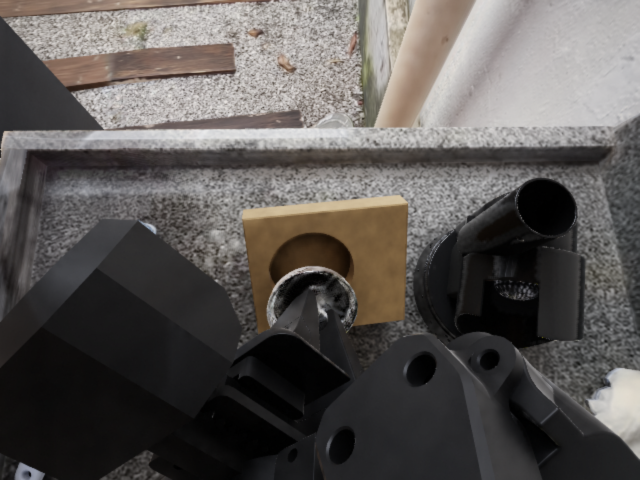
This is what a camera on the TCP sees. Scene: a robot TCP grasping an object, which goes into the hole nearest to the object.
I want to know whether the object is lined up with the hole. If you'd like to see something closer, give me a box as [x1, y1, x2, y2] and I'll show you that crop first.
[240, 180, 440, 380]
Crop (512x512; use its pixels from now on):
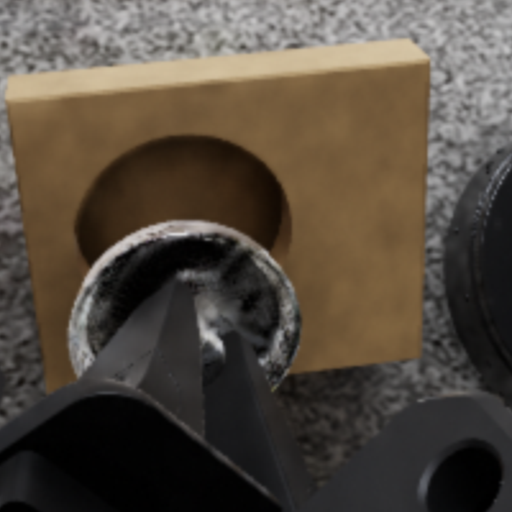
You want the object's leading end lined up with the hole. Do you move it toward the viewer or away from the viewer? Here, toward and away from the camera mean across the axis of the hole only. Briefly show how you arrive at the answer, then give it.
Leading end at (182, 314), hole at (184, 236)
Gap along the axis ≈ 19.1 mm
Pushed straight in, it lands at (172, 267)
Its miss has a component of 27.8 px away from the viewer
Scale that way ≈ 4.12 px/mm
Offset = 27.8 / 4.12 = 6.7 mm
So: toward
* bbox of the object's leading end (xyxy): [74, 218, 287, 403]
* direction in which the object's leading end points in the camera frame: [-0.13, -0.39, 0.91]
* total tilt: 1°
